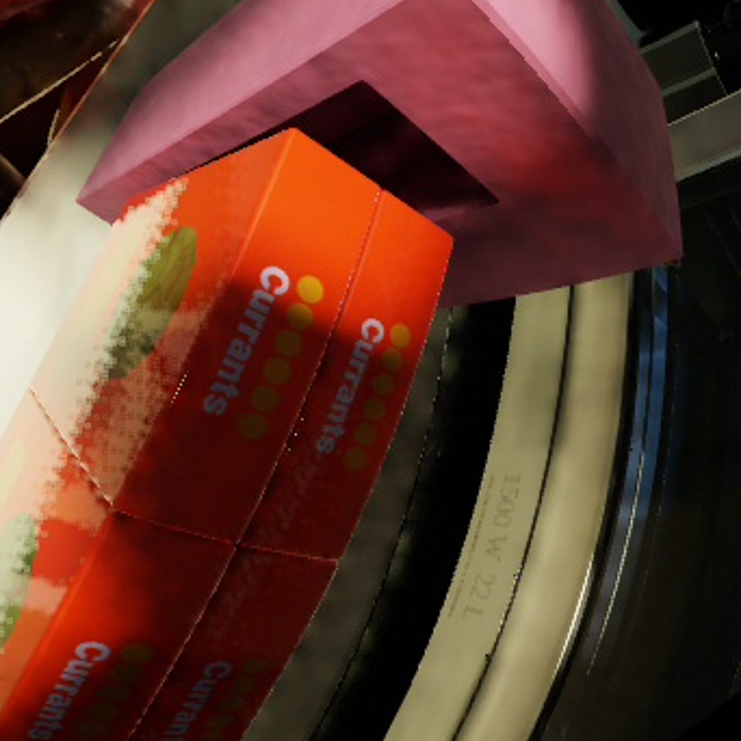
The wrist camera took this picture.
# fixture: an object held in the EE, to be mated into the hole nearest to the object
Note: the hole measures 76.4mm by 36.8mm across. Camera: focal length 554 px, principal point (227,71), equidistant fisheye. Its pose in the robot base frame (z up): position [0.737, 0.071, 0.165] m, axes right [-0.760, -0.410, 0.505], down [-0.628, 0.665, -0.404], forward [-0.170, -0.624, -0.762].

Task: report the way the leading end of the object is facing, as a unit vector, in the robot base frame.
[0.09, -0.99, 0.12]
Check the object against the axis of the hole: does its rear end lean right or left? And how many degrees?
Left, 2°
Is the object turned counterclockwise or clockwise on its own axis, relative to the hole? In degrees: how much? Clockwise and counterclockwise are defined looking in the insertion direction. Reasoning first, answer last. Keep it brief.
Across its leading end, its midline runs from (185,171) to (322,253)
Matched to the hole, that would run from (187,170) to (319,254)
So it's rolled about 3° counterclockwise
Final answer: Counterclockwise, 3°
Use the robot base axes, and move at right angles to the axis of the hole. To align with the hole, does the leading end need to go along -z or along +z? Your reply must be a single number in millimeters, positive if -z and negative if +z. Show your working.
Move right ≈ 5.6 mm, along [-0.88, -0.07, 0.47]
Move to the far side ≈ -0.9 mm, along [-0.47, -0.04, -0.88]
z: 5.6 × 0.47 + -0.9 × -0.88 = 3.4 mm
Final answer: -3.4
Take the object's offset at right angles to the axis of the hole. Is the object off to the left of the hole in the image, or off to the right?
It's off to the left.
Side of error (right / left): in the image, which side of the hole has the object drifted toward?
Left
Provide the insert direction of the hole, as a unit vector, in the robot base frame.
[0.08, -1.00, 0.00]
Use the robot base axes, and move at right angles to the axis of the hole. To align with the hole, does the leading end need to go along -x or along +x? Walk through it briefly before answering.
Move right ≈ 5.6 mm, along [-0.88, -0.07, 0.47]
Move to the far side ≈ -0.9 mm, along [-0.47, -0.04, -0.88]
x: 5.6 × -0.88 + -0.9 × -0.47 = -4.5 mm
Final answer: -x
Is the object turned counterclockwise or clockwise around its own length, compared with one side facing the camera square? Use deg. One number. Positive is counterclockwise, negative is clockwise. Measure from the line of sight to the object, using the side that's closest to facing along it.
-25
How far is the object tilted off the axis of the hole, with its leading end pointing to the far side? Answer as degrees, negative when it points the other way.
-6
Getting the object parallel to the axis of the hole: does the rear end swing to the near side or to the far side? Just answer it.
Near side
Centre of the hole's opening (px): (291,201)
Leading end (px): (257,215)
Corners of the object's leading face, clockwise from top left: (128,195), (293,123), (457,236), (239,260)
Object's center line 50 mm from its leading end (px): (152,445)
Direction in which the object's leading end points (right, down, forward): [0.39, -0.76, 0.51]
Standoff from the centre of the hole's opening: 5.2 mm
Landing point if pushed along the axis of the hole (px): (265,194)
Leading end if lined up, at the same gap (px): (284,223)
